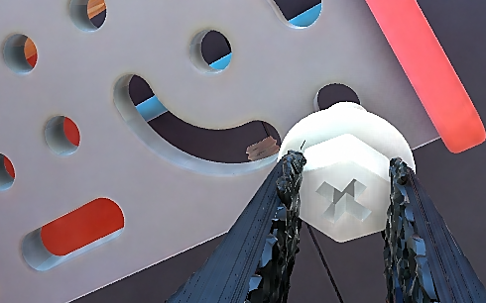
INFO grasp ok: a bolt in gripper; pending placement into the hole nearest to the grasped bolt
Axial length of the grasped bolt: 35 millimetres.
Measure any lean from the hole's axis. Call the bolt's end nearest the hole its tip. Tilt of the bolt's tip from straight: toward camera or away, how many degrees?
Toward, 11°
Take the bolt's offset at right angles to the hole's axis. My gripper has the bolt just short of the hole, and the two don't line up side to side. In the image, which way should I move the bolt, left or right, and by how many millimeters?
Left, 4.6 mm
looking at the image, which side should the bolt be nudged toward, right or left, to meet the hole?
left
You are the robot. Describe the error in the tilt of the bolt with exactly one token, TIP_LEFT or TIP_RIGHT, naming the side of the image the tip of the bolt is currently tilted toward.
TIP_LEFT
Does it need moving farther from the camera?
No.
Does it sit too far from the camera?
Yes.
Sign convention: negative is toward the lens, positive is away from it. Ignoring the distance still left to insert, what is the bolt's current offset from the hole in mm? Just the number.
1.2
